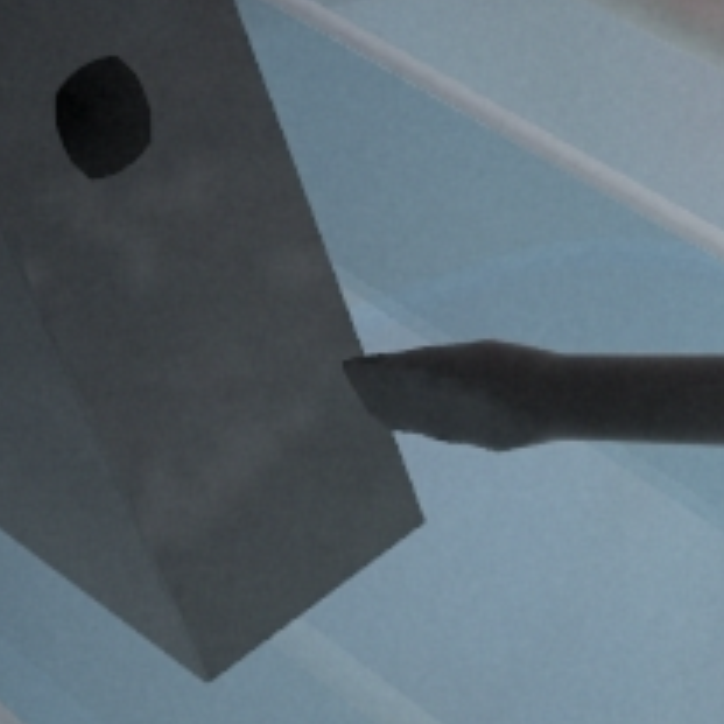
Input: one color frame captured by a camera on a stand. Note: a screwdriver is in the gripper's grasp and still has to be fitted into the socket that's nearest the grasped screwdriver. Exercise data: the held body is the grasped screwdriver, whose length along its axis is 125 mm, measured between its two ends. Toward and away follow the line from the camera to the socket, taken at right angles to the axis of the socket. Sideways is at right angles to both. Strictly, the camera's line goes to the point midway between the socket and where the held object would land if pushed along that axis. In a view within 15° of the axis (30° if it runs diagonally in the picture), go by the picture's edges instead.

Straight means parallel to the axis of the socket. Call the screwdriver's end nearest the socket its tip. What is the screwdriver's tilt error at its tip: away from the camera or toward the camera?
The tip is off by 12° away from the camera.
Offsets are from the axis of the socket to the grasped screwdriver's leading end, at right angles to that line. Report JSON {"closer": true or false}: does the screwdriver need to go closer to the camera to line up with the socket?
{"closer": true}
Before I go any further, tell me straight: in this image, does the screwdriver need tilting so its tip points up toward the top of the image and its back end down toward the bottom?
Yes
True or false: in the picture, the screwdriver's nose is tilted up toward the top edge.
False
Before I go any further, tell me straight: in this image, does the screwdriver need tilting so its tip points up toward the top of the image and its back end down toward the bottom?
Yes
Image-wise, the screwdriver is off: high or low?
Low
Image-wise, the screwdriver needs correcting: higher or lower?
Higher
